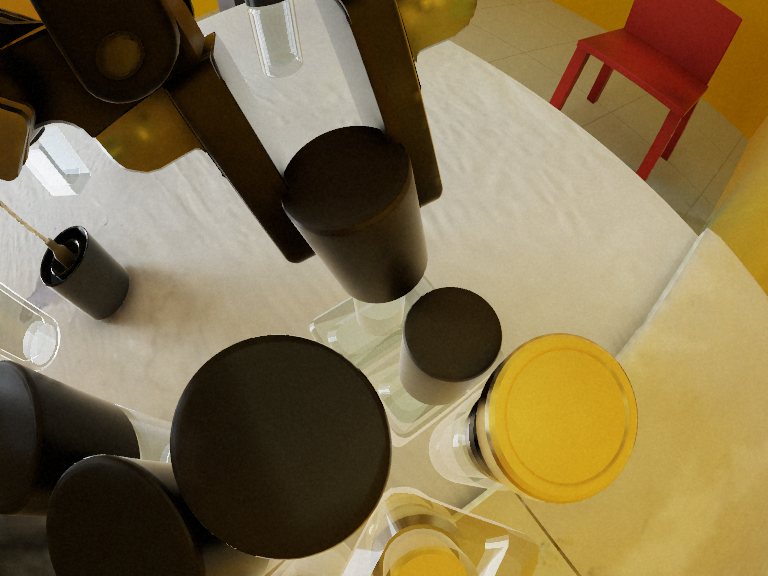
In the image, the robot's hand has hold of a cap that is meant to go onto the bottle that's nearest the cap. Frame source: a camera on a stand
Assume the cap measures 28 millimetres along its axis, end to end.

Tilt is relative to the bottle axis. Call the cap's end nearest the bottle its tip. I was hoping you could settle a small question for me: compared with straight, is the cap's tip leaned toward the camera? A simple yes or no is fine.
No
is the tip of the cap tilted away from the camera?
yes
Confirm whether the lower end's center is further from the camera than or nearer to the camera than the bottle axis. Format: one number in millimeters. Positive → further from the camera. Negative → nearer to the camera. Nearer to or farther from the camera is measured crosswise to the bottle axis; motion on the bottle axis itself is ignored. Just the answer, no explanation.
0.1
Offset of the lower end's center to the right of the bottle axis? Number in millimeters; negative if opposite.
0.4
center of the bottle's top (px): (379, 295)
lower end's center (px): (379, 258)
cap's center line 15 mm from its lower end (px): (362, 218)
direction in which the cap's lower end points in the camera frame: [0.18, 0.37, 0.91]
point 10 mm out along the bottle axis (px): (378, 275)
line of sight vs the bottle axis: 26°
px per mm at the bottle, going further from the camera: 3.8
